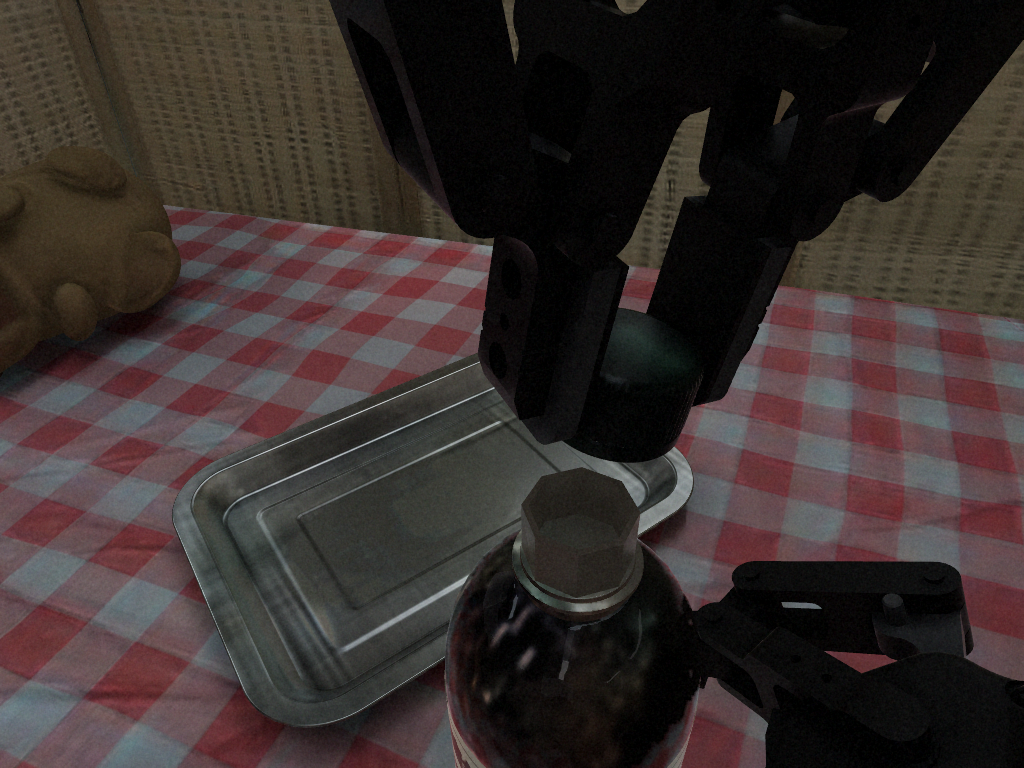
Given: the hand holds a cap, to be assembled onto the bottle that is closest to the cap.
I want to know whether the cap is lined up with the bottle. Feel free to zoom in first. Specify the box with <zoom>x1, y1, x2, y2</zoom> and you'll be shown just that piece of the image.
<zoom>450, 300, 750, 600</zoom>
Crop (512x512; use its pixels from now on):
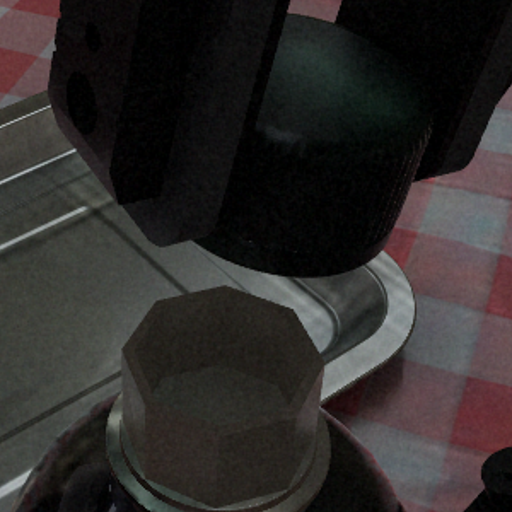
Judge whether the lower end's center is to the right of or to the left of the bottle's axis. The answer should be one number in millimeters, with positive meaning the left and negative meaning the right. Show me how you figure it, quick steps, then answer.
Lower end at [270, 193], bottle at [222, 355]
Gap along the axis ≈ 16.6 mm
Pushed straight on, it lands at [262, 293]
Its miss has a component of 35.6 px to the right
Scale that way ≈ 8.07 px/mm
Offset = 35.6 / 8.07 = 4.4 mm
Final answer: -4.4
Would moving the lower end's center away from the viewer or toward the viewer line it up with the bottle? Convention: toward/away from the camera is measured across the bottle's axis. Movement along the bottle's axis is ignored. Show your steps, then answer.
Lower end at [270, 193], bottle at [222, 355]
Gap along the axis ≈ 16.6 mm
Pushed straight on, it lands at [262, 293]
Its miss has a component of 65.5 px away from the viewer
Scale that way ≈ 5.76 px/mm
Offset = 65.5 / 5.76 = 11.4 mm
Final answer: Toward
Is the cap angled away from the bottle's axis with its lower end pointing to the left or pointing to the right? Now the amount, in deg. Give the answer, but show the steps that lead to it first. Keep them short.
Lower end at [270, 193]
10 mm back along its center line: [290, 126]
If it were straight, that would be at [275, 126]
The difference has a component of 15.1 px to the right
At about 8.78 px/mm, that's 15.1 / 8.78 = 1.7 mm
Its top leans asin(1.7 / 10) = 10° that way, so its lower end points to the left
Final answer: 10° left
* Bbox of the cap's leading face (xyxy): [149, 120, 392, 279]
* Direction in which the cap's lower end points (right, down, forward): [-0.15, 0.79, 0.59]
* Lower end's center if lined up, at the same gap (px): [227, 254]
